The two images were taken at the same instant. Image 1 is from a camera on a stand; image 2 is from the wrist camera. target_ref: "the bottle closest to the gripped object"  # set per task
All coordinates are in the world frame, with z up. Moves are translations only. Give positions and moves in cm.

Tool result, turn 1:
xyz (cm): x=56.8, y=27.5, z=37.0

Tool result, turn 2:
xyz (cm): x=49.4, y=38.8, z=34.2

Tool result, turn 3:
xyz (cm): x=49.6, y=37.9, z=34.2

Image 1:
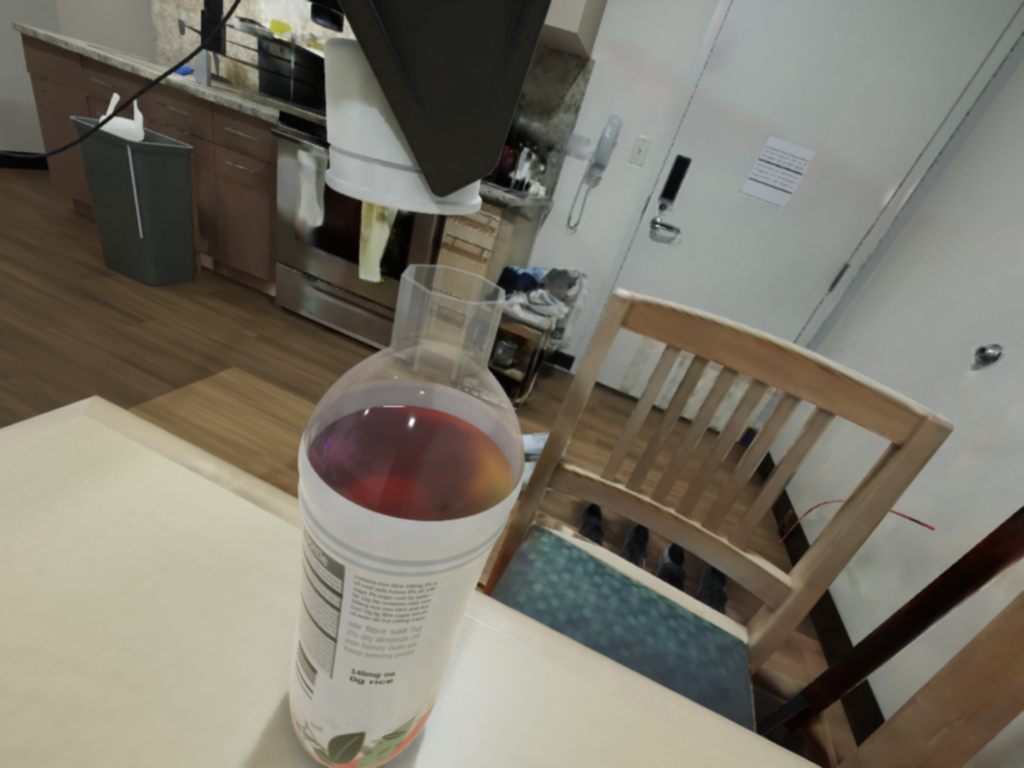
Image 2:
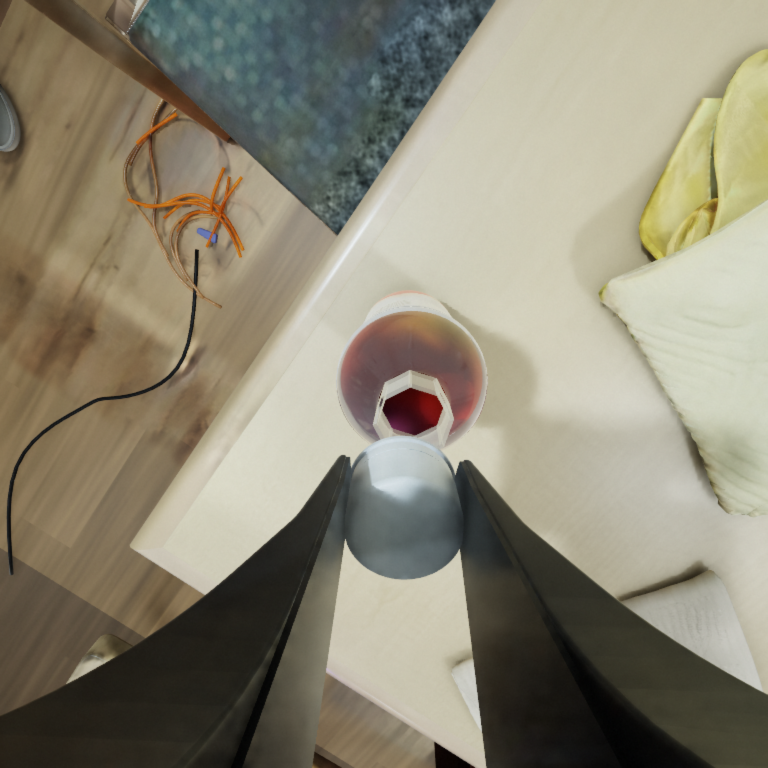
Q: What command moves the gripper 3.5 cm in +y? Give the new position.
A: x=49.6, y=41.4, z=34.2
